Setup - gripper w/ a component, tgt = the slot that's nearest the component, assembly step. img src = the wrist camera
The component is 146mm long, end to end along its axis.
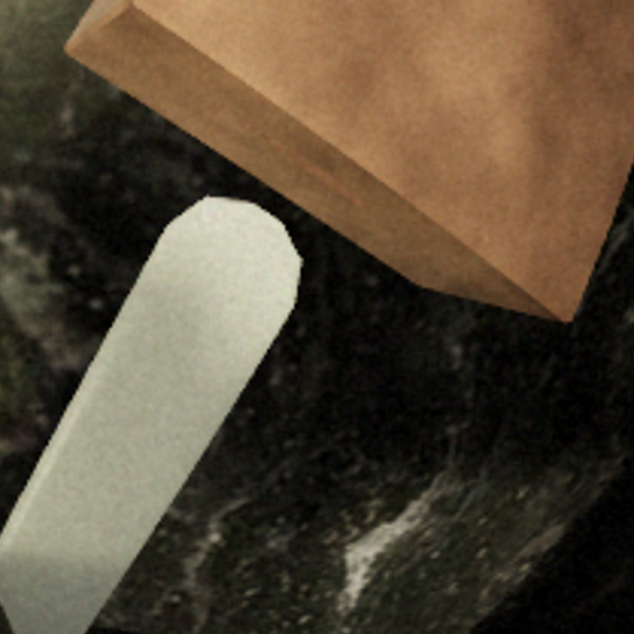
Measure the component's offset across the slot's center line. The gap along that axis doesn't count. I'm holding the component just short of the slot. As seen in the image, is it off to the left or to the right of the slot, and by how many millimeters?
To the left, 2.9 mm
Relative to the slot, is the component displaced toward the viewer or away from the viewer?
Toward the viewer
